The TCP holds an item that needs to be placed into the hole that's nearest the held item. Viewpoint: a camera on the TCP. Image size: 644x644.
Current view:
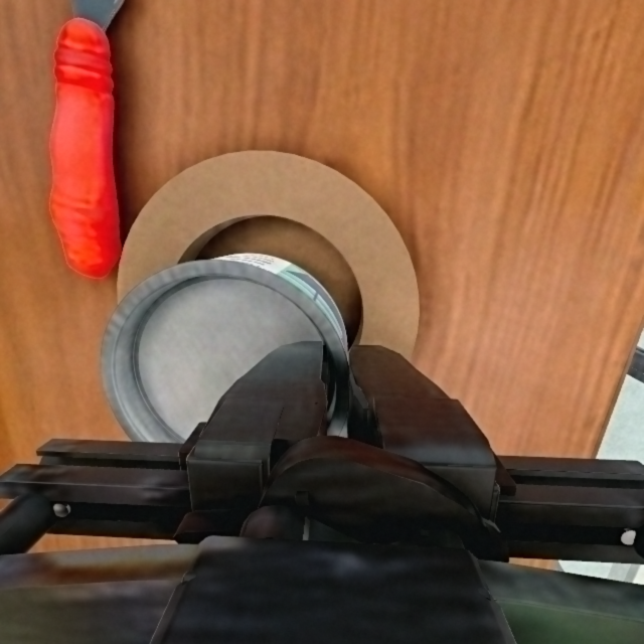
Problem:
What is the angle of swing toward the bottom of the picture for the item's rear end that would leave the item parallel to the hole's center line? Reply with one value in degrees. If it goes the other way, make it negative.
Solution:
0
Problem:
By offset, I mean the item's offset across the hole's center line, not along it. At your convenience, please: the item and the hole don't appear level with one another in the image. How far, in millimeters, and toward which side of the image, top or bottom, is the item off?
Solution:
Toward the bottom, 10 mm
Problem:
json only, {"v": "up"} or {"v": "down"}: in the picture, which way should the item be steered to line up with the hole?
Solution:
{"v": "up"}
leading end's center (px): (254, 346)
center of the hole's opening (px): (264, 317)
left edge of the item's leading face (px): (164, 344)
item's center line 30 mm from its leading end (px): (225, 385)
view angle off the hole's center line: 21 degrees
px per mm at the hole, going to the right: 2.8
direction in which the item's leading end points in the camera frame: [0.07, -0.28, 0.96]
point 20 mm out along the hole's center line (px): (248, 336)
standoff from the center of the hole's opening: 2 mm
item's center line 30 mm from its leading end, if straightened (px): (225, 385)
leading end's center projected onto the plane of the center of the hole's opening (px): (255, 345)
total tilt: 0 degrees
